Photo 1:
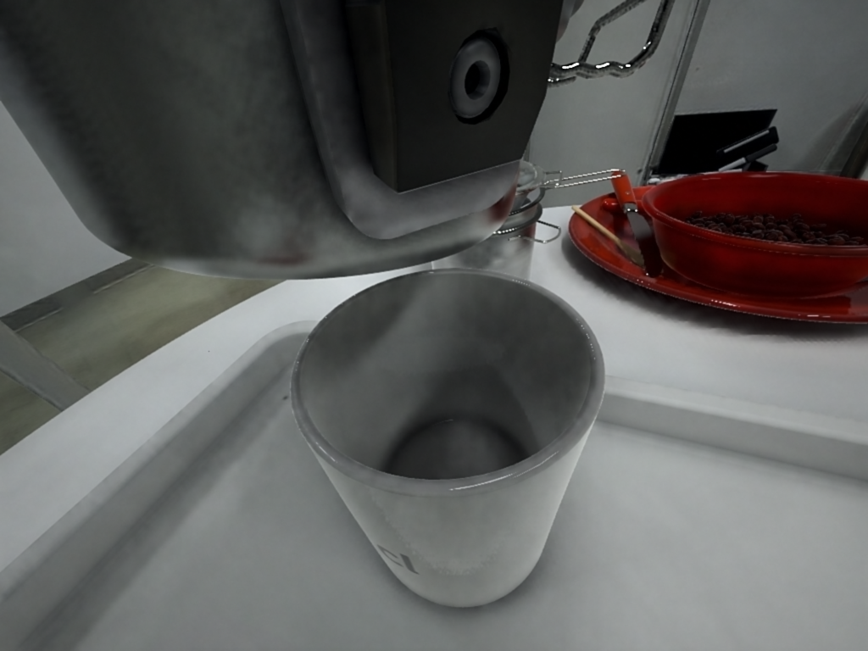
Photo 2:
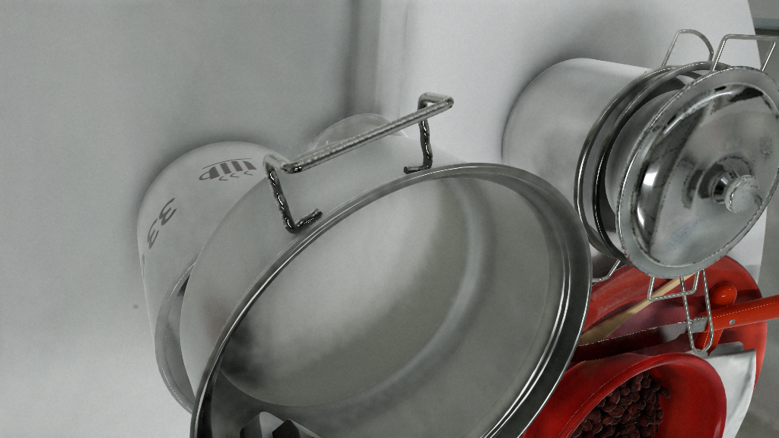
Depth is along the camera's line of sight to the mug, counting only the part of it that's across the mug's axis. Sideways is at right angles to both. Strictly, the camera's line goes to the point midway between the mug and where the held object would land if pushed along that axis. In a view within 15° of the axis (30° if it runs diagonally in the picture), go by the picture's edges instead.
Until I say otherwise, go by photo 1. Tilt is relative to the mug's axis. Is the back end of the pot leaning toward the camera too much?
No

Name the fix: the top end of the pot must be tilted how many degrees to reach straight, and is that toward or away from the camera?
2 degrees toward the camera

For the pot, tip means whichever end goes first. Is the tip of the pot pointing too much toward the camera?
Yes

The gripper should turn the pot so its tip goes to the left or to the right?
So the tip goes to the right.

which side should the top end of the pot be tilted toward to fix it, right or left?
left

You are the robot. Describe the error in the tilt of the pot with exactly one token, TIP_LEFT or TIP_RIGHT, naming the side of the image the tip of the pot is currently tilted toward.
TIP_LEFT

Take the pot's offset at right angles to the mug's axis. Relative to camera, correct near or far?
Near

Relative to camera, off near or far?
Far

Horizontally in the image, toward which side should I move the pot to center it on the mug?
The right.
